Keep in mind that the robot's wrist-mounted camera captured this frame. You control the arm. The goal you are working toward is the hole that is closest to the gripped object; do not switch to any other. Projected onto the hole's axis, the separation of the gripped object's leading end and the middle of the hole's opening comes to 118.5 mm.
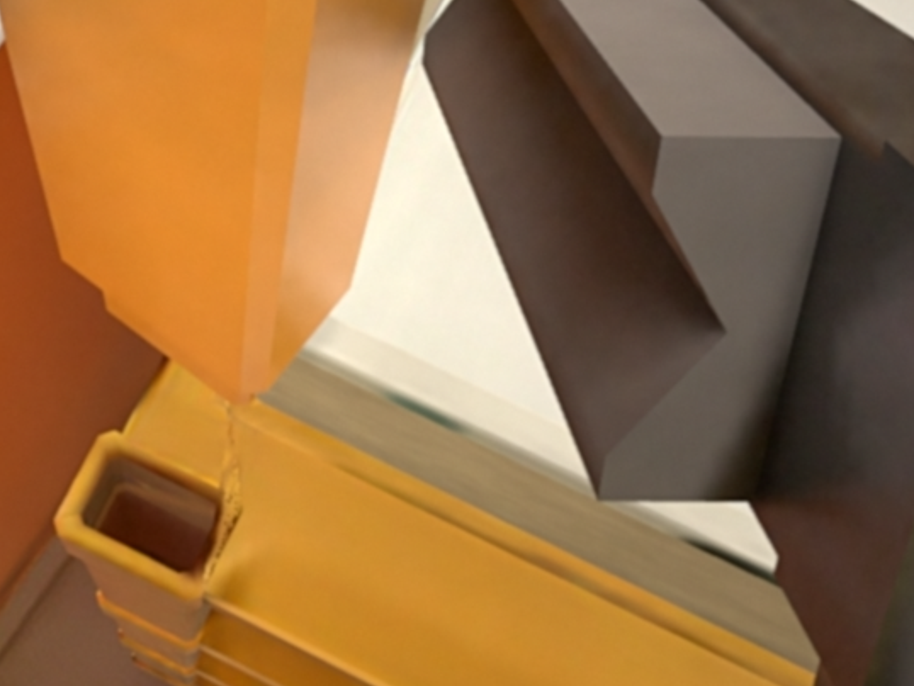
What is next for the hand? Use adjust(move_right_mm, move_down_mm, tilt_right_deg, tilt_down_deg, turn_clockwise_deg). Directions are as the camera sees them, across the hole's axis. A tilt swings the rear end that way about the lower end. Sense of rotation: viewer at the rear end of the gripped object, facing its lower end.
adjust(-10.1, 9.5, 1, 3, -12)
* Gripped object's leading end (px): (204, 314)
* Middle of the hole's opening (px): (149, 514)
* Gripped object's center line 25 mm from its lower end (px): (203, 245)
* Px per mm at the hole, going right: 4.6
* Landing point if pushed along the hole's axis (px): (195, 471)
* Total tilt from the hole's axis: 3 degrees
